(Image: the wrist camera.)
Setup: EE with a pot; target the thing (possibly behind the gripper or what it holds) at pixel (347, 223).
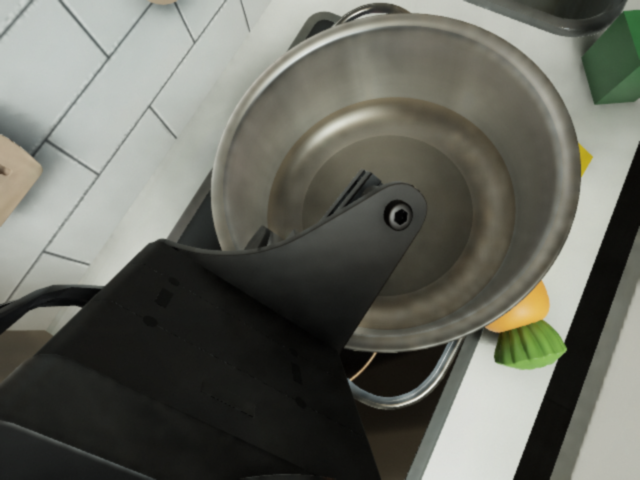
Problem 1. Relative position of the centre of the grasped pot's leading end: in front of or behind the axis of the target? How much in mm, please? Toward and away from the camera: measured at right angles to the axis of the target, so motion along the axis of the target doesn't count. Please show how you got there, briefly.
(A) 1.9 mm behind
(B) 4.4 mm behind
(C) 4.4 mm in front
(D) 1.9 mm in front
Lower end at (382, 211), target at (347, 223)
Gap along the axis ≈ 48.1 mm
Pushed straight on, it lands at (372, 236)
Its miss has a component of 6.8 px toward the viewer
Scale that way ≈ 1.56 px/mm
Offset = 6.8 / 1.56 = 4.4 mm
Answer: C
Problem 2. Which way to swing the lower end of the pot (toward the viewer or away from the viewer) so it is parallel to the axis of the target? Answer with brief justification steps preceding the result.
Lower end at (382, 211)
50 mm back along its center line: (374, 167)
If it were straight, that would be at (401, 165)
The difference has a component of 6.3 px toward the viewer
At about 2.67 px/mm, that's 6.3 / 2.67 = 2.4 mm
Its back end leans asin(2.4 / 50) = 3° that way, so its lower end points away from the viewer
Answer: Toward
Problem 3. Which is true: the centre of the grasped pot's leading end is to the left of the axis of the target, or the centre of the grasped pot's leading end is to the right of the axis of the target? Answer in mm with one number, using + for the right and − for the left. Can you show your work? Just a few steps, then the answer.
Lower end at (382, 211), target at (347, 223)
Gap along the axis ≈ 48.1 mm
Pushed straight on, it lands at (372, 236)
Its miss has a component of 27.7 px to the right
Scale that way ≈ 1.63 px/mm
Offset = 27.7 / 1.63 = 17.0 mm
Answer: 17.0
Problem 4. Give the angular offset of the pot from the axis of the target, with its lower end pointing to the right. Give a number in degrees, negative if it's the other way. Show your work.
Lower end at (382, 211)
50 mm back along its center line: (374, 167)
If it were straight, that would be at (401, 165)
The difference has a component of 25.3 px to the left
At about 2.93 px/mm, that's 25.3 / 2.93 = 8.6 mm
Its back end leans asin(8.6 / 50) = 10° that way, so its lower end points to the right
Answer: 10
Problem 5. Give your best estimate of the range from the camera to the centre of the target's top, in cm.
21.9 cm
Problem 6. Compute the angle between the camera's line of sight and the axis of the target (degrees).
17
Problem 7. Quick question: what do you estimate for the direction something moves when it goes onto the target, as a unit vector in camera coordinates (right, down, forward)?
[0.05, 0.24, 0.97]
